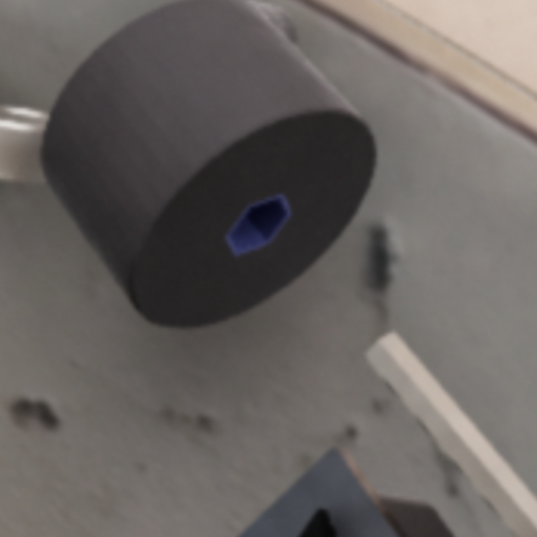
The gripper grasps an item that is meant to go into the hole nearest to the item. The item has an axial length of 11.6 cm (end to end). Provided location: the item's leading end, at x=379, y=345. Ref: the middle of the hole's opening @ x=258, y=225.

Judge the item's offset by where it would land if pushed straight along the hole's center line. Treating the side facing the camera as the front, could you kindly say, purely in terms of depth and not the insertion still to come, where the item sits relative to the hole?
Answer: Behind it
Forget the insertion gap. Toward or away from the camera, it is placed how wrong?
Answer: Too far away from the camera
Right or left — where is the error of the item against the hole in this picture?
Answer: Right
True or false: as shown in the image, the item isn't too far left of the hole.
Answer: True
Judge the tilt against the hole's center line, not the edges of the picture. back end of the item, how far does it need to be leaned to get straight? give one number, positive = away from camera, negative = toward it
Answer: -9°
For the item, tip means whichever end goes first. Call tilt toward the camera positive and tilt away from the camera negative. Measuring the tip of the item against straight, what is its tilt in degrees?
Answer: +9°
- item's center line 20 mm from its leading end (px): x=456, y=435
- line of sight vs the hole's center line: 60°
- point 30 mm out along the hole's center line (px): x=363, y=351
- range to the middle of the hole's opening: 19.7 cm
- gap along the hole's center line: 26.5 mm
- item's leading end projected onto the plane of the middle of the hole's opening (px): x=290, y=238
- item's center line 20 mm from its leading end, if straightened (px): x=452, y=433
